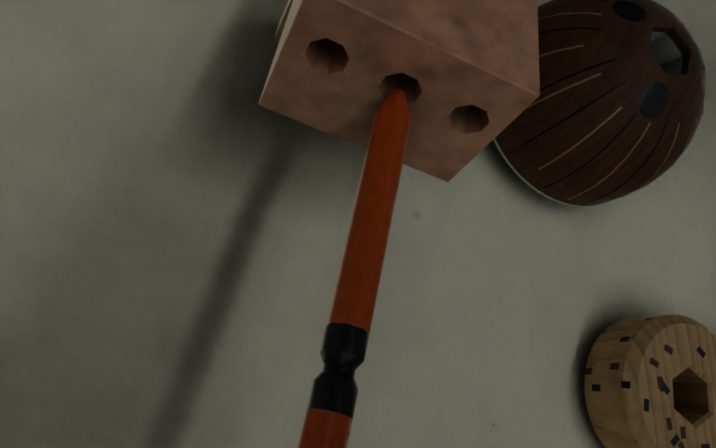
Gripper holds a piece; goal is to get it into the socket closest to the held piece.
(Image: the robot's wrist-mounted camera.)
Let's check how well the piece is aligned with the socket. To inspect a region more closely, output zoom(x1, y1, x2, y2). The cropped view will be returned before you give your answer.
zoom(290, 50, 510, 270)
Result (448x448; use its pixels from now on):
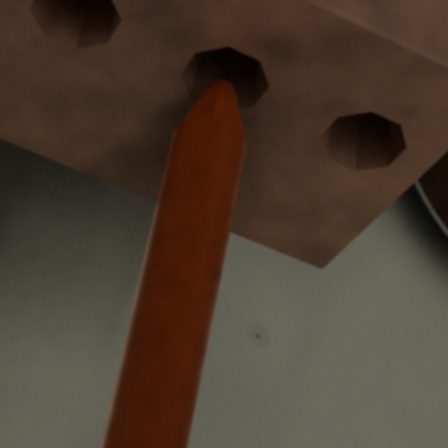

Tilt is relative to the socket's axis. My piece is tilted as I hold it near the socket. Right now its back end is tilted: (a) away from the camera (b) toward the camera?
a
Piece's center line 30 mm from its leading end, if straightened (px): (179, 347)

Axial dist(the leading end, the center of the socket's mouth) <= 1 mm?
Yes
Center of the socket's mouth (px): (224, 80)
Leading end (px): (220, 88)

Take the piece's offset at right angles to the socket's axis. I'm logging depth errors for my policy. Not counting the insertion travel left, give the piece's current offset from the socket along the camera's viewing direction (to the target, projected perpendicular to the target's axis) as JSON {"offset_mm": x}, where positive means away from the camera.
{"offset_mm": 0.7}

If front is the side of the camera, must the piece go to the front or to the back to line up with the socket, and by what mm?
To the front, 0.7 mm.
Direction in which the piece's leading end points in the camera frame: [0.20, -0.88, 0.44]
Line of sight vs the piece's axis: 50°
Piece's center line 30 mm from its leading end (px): (161, 361)

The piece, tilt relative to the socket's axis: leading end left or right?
Right

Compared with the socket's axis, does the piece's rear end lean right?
No
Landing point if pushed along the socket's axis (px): (221, 85)
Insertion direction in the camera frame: [0.15, -0.84, 0.53]
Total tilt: 6°
